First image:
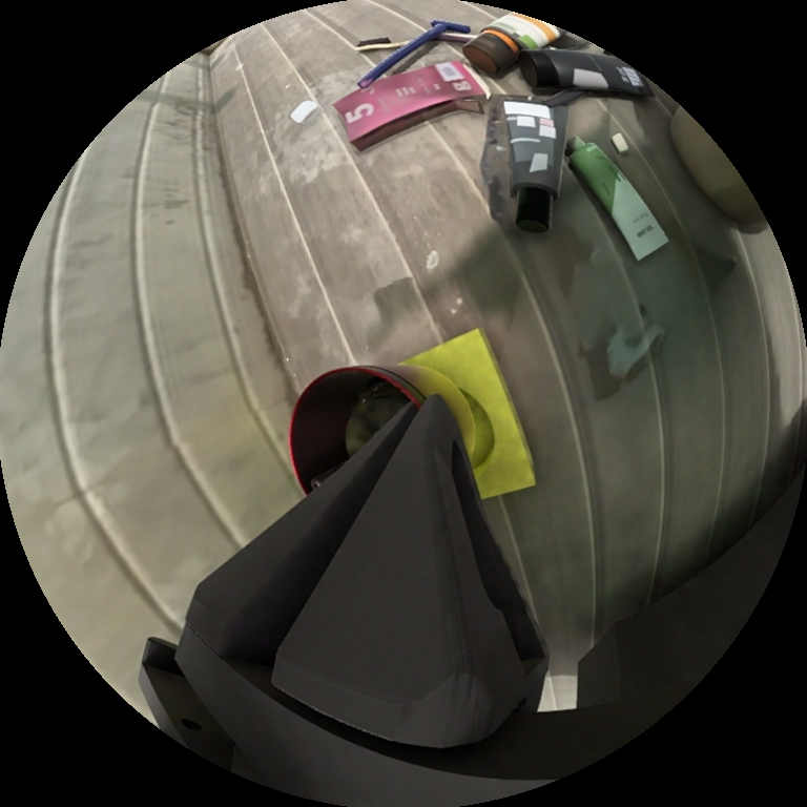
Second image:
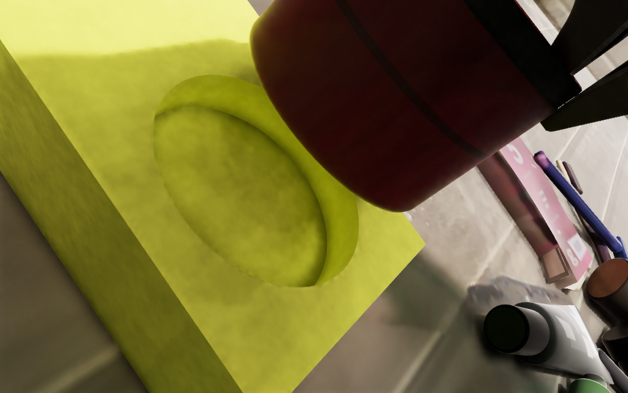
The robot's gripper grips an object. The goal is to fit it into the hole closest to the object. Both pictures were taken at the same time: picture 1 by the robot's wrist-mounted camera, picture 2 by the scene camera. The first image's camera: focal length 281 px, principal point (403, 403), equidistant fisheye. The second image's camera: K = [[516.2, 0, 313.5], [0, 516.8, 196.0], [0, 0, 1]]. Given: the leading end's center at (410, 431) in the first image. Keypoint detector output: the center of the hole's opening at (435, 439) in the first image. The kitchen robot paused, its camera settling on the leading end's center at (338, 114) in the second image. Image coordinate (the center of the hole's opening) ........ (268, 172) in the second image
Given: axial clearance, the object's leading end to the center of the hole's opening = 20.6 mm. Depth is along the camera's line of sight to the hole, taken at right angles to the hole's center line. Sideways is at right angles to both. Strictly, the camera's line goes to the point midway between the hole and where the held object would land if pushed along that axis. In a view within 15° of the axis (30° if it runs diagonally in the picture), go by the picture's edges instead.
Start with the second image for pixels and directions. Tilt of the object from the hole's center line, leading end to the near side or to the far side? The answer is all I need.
Near side
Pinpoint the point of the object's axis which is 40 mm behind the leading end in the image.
(457, 11)
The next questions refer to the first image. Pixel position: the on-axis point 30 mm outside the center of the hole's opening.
(419, 464)
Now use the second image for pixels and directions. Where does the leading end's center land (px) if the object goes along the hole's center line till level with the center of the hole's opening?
(294, 155)
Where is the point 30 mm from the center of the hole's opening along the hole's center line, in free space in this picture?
(338, 107)
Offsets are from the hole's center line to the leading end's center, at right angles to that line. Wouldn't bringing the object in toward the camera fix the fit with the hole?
Yes
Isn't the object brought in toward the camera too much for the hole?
No
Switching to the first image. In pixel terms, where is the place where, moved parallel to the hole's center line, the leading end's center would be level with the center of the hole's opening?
(422, 417)
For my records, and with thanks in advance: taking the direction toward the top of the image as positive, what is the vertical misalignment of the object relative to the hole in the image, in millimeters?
+12.5 mm
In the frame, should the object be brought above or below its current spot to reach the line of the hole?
Below
